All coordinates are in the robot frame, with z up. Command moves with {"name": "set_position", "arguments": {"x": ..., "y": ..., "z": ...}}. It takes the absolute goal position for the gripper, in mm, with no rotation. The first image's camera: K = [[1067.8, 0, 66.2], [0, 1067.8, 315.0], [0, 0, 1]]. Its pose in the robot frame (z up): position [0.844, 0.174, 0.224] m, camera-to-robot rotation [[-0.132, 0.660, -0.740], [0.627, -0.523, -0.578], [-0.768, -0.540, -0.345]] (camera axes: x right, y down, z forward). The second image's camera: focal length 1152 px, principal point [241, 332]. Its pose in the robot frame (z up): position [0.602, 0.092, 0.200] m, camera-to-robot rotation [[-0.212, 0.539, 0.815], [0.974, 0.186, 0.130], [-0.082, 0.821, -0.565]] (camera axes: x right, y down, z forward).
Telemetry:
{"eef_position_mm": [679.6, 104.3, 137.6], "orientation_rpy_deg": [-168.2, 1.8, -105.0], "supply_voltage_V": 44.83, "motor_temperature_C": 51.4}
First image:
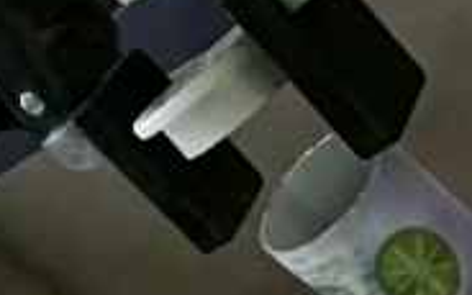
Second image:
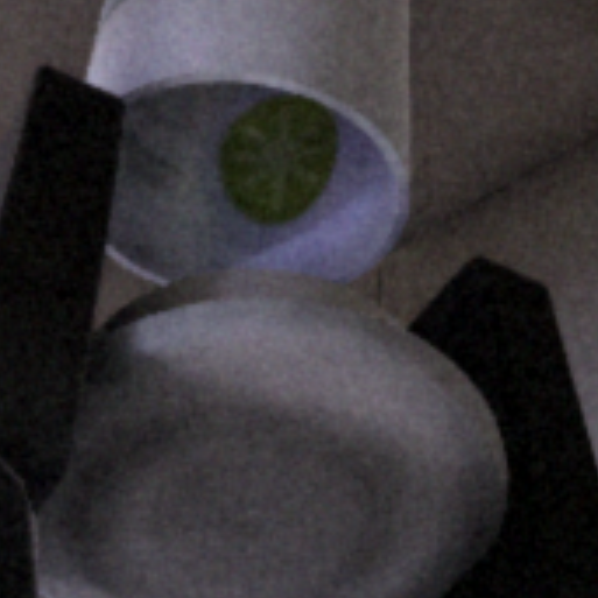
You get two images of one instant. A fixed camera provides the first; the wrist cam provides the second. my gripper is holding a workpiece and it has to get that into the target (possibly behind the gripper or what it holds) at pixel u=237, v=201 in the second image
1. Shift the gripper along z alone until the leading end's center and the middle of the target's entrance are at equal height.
{"name": "set_position", "arguments": {"x": 679.6, "y": 104.3, "z": 116.2}}
